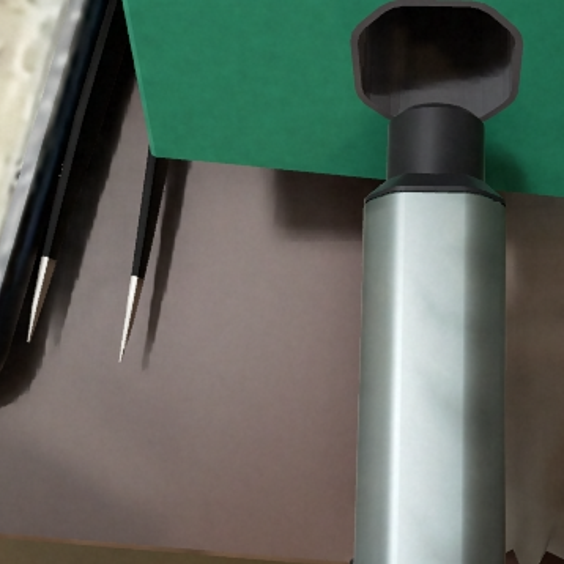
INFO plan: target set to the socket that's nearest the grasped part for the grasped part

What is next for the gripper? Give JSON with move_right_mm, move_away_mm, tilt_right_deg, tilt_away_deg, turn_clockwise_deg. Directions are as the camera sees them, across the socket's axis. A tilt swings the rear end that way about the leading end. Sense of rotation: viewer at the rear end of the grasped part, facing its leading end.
{"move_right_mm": -0.1, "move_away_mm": -5.4, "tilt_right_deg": 0, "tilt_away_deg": -17, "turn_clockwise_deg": 0}

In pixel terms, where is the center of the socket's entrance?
(436, 67)

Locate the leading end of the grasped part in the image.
(436, 120)

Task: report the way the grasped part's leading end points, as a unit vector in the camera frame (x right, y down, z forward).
[0.01, -0.98, 0.18]

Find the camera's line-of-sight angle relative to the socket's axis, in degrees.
45°

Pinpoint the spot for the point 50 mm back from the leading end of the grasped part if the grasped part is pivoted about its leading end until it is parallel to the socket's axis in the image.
(428, 514)

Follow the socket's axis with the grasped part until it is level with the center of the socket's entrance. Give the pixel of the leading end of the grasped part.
(436, 100)

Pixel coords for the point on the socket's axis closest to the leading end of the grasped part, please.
(436, 88)
